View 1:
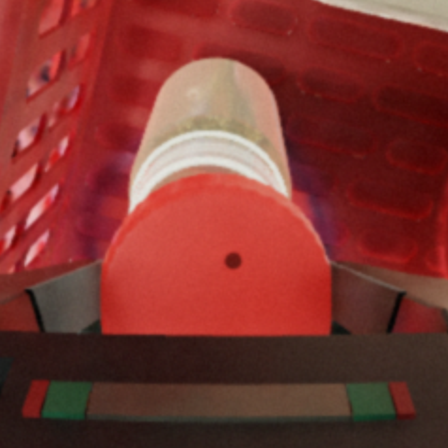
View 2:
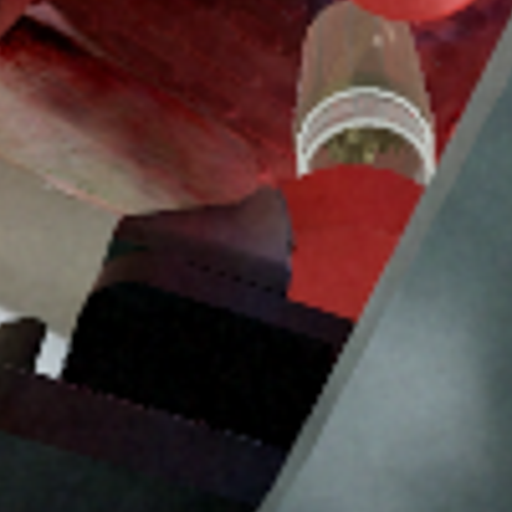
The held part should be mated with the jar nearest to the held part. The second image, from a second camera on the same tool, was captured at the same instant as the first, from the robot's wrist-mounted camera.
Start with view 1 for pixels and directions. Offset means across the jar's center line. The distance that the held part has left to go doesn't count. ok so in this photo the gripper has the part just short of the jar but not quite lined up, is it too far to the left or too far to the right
too far to the right
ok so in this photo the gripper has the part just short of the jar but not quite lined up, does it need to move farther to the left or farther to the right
farther to the left
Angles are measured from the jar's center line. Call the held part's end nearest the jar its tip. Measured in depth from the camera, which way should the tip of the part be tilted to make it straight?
Toward the camera
